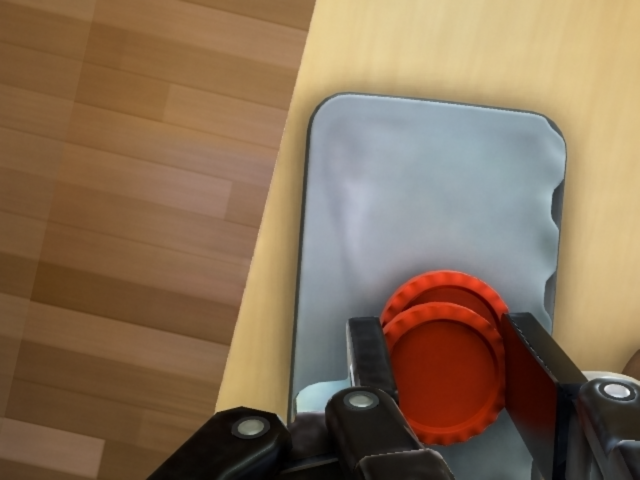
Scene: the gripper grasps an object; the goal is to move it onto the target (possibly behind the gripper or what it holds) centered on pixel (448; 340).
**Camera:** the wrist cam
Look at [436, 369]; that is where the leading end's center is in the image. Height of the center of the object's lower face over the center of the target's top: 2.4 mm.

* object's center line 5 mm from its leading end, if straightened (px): [440, 374]
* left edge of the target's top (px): [379, 340]
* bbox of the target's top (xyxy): [380, 272, 515, 407]
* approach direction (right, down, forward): [-0.02, -0.04, 1.00]
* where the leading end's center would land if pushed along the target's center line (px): [435, 367]

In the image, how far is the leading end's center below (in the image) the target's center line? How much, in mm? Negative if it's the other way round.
6.5

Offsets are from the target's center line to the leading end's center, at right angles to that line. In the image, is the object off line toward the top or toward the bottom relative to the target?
Toward the bottom
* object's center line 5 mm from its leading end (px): [440, 375]

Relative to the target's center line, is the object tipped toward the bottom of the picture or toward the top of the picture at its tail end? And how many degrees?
down, 1.1 degrees
